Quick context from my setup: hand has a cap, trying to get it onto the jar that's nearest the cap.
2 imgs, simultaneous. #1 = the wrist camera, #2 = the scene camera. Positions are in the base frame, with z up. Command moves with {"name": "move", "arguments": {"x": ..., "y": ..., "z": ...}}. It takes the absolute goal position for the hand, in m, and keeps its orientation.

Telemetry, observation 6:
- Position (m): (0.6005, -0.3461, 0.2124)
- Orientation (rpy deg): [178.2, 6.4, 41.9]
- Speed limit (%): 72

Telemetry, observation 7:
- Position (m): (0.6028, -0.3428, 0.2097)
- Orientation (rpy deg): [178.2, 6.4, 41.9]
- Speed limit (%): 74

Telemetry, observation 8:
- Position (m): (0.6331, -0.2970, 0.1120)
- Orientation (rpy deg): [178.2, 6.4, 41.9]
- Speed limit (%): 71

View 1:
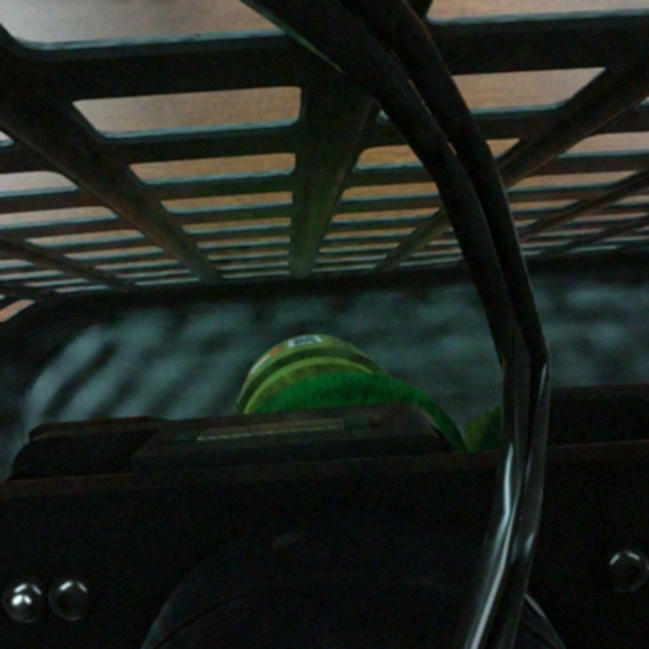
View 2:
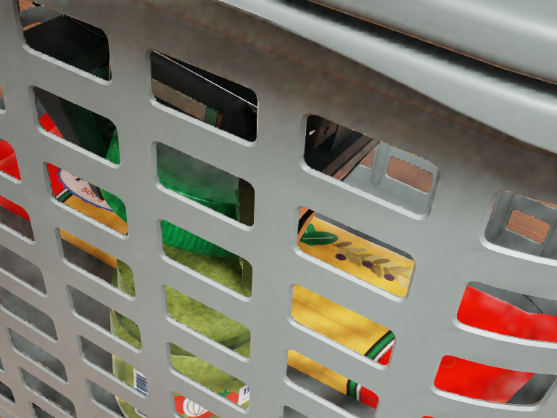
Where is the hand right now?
(0.6331, -0.2970, 0.1120)
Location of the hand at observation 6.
(0.6005, -0.3461, 0.2124)
